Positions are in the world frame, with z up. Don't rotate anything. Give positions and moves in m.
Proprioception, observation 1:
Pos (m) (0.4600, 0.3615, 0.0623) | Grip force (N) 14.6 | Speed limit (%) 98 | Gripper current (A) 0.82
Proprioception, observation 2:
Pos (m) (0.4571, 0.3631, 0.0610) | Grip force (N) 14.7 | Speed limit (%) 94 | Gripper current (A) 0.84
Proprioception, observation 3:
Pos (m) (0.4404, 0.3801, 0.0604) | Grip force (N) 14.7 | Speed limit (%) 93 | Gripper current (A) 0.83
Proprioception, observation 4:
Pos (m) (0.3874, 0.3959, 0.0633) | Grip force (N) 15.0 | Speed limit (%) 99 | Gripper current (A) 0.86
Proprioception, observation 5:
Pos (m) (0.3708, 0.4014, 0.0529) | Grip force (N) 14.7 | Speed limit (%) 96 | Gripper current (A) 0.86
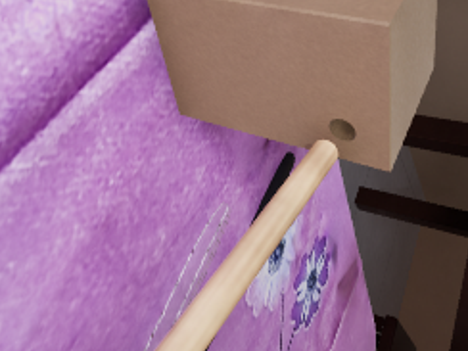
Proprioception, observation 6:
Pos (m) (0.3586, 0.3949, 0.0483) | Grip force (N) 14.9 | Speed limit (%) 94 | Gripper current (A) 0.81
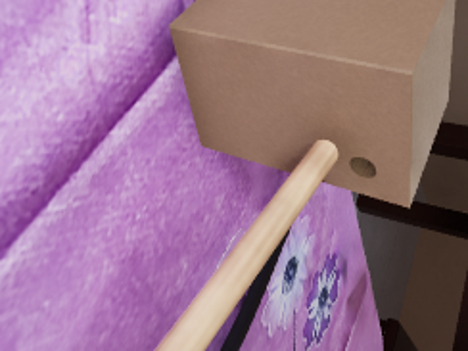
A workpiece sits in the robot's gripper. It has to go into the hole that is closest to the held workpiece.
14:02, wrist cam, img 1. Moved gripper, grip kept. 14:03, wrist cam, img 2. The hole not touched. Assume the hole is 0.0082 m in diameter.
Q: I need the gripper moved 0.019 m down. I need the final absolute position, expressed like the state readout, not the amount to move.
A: (0.3586, 0.3949, 0.0293)
